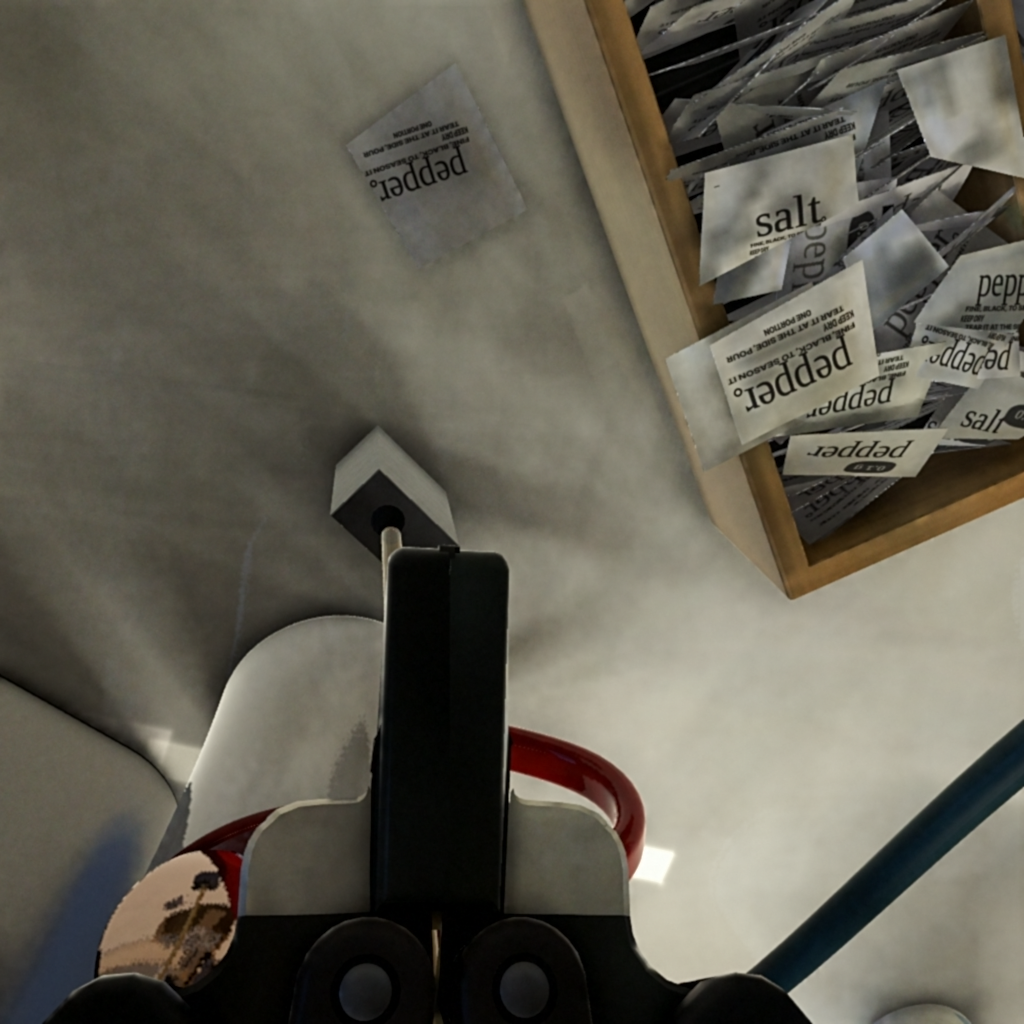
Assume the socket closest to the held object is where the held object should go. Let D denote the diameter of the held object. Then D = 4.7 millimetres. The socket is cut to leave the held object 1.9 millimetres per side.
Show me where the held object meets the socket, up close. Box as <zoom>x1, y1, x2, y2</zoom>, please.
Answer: <zoom>340, 470, 440, 570</zoom>
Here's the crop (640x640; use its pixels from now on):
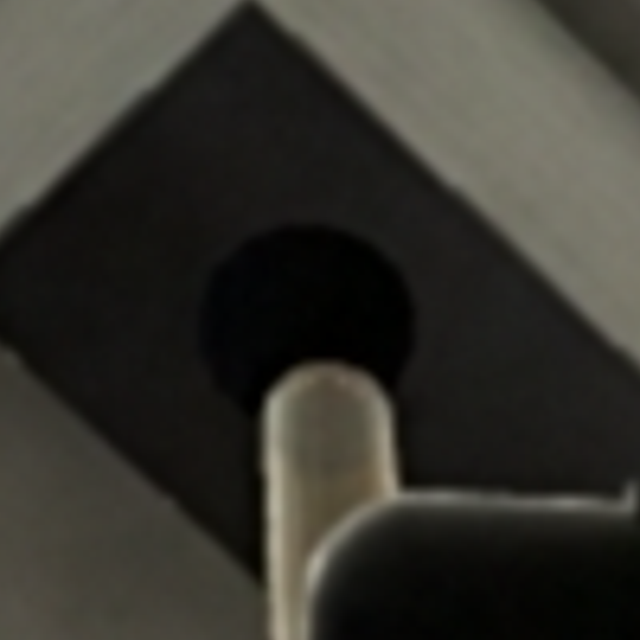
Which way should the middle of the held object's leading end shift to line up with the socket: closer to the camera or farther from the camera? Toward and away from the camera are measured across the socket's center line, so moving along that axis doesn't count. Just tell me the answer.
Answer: Closer
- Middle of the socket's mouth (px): (306, 327)
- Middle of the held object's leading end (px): (326, 413)
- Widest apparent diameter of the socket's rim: 221 px
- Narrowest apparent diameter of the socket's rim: 203 px
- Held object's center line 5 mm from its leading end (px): (329, 459)
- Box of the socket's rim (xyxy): [198, 224, 415, 428]
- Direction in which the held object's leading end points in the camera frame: [-0.14, -0.33, 0.94]
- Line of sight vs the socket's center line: 19°
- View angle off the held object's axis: 20°
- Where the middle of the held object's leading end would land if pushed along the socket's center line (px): (324, 370)
